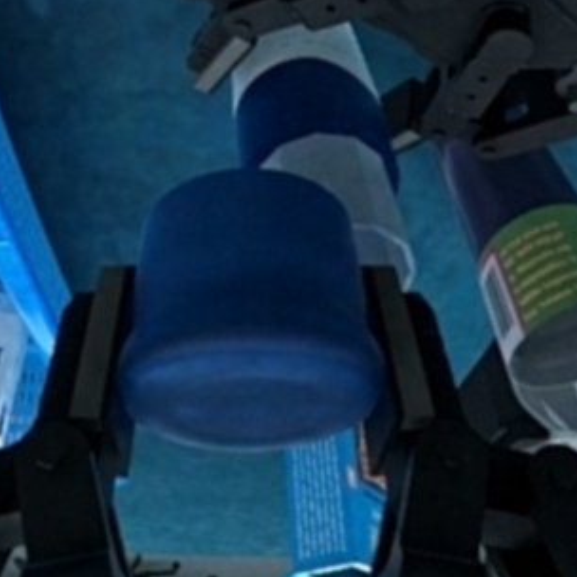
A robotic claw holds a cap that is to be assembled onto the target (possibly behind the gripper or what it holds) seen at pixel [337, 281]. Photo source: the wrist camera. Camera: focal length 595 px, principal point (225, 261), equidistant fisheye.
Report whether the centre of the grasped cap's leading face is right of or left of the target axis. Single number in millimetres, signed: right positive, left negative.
-19.4
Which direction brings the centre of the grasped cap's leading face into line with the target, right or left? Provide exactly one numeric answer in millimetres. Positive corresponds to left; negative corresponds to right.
-19.4
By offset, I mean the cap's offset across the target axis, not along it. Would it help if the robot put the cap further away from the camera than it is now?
Yes
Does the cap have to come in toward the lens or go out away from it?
out
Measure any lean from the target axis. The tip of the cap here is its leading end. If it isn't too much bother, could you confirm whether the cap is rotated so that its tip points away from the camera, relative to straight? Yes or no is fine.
No
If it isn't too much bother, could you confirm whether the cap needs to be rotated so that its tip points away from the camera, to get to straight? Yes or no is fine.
Yes
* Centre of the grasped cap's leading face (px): (247, 244)
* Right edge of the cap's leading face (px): (353, 234)
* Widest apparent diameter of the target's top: 159 px
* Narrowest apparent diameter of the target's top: 104 px
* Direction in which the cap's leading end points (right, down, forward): [0.00, -0.80, 0.61]
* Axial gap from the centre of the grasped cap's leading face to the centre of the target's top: 5.8 mm
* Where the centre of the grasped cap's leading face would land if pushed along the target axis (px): (247, 226)
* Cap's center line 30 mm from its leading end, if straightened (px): (251, 363)
